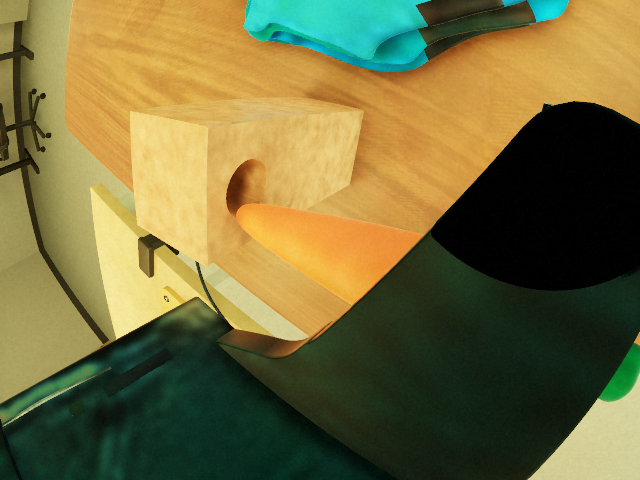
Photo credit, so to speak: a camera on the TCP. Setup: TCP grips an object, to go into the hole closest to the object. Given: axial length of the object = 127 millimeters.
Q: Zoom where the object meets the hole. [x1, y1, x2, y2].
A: [170, 60, 400, 290]
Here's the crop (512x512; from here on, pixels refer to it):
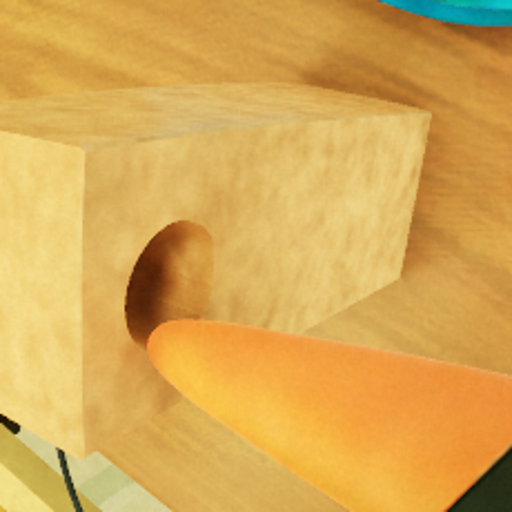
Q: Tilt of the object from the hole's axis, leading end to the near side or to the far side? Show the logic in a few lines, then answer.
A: Leading end at [152, 338]
30 mm back along its center line: [349, 419]
If it were straight, that would be at [345, 419]
The difference has a component of 4.3 px to the far side
At about 2.85 px/mm, that's 4.3 / 2.85 = 1.5 mm
Its tail end leans asin(1.5 / 30) = 3° that way, so its leading end points to the near side
Final answer: near side
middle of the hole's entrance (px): [173, 287]
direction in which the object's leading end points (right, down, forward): [-0.88, -0.36, 0.31]
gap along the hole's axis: 0.0 mm
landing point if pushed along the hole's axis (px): [152, 338]
